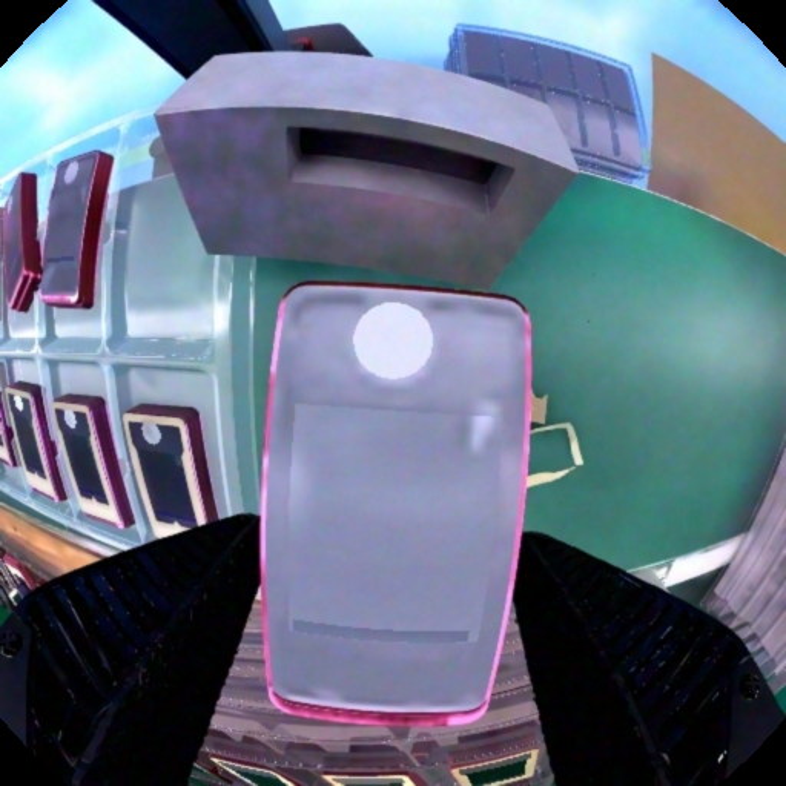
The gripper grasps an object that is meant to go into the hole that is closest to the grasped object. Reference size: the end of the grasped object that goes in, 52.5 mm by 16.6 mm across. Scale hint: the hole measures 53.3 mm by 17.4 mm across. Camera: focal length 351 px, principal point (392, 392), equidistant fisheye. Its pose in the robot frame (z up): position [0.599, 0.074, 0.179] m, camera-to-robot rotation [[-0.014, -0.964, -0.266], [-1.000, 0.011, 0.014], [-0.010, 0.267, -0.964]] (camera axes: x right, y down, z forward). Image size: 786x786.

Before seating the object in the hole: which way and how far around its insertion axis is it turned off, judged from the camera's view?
counterclockwise 9°

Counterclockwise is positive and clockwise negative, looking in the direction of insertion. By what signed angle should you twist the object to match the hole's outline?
-9°

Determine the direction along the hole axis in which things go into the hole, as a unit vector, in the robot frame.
[0.85, -0.08, -0.53]

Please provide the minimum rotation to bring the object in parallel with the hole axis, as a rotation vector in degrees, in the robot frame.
[1, 10, -1]

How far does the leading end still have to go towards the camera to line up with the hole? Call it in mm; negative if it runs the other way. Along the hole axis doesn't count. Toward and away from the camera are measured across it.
14

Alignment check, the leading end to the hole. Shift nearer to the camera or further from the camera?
Nearer

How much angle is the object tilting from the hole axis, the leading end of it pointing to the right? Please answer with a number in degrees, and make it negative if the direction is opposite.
-1

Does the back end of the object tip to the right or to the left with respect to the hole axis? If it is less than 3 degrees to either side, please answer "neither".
neither

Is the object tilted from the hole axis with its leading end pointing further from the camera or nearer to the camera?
Nearer

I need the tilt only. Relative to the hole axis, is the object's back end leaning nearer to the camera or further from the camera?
Further
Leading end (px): (406, 297)
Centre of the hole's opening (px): (397, 168)
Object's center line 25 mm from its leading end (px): (399, 410)
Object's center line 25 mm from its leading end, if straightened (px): (398, 406)
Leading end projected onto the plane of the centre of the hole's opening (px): (412, 209)
